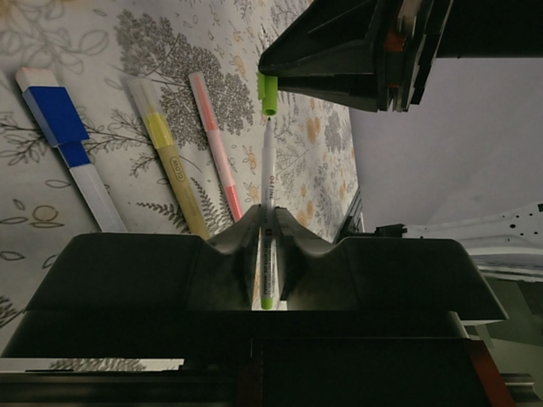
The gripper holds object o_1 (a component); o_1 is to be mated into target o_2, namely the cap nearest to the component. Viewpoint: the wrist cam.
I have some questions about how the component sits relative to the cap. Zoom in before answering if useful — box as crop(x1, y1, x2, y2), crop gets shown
crop(220, 70, 320, 170)
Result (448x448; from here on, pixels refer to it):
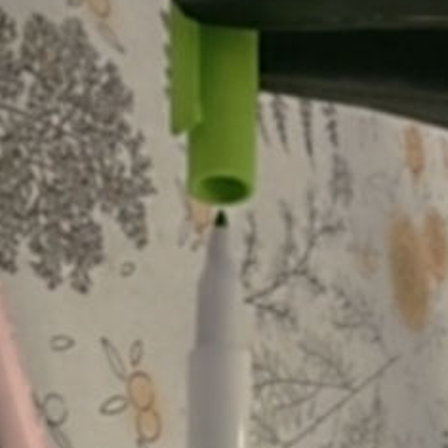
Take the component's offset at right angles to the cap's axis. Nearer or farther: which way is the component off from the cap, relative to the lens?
Nearer
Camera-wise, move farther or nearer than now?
Farther
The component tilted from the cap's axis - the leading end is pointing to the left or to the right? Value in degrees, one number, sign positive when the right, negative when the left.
0
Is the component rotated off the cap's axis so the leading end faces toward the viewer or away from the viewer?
toward
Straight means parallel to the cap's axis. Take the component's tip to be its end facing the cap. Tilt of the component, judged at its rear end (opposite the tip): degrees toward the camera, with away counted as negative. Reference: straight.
-3°
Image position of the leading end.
(221, 209)
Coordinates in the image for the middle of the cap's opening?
(221, 189)
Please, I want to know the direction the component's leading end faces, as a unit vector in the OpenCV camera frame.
[0.01, -1.00, 0.05]
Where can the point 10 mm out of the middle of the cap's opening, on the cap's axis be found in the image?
(220, 248)
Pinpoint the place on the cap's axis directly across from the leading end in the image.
(221, 214)
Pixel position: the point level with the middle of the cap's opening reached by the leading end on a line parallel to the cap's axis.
(221, 183)
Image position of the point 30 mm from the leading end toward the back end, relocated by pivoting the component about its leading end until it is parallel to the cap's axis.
(219, 392)
